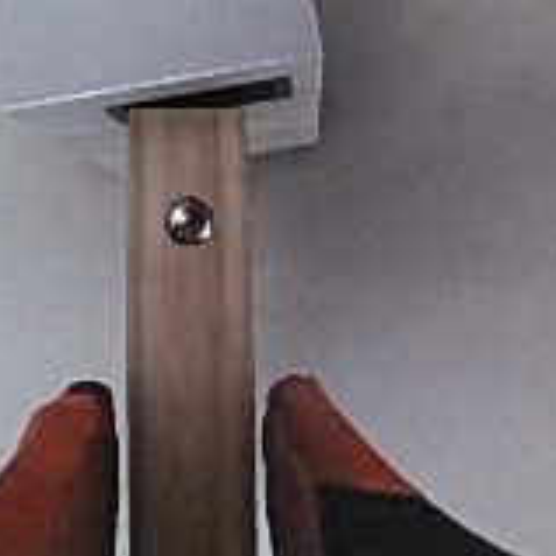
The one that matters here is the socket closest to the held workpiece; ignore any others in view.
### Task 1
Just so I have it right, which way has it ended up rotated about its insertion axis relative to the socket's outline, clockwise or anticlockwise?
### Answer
Clockwise

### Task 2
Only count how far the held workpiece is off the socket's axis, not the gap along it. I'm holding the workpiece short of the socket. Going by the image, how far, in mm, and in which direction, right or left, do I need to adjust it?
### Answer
2.7 mm, right

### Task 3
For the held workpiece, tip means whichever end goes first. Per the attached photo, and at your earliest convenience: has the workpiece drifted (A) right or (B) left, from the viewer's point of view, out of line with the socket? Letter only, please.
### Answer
B

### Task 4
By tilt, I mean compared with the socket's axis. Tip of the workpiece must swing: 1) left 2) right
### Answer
1

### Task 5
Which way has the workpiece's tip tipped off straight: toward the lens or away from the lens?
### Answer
Away from the lens, by 9.3°.
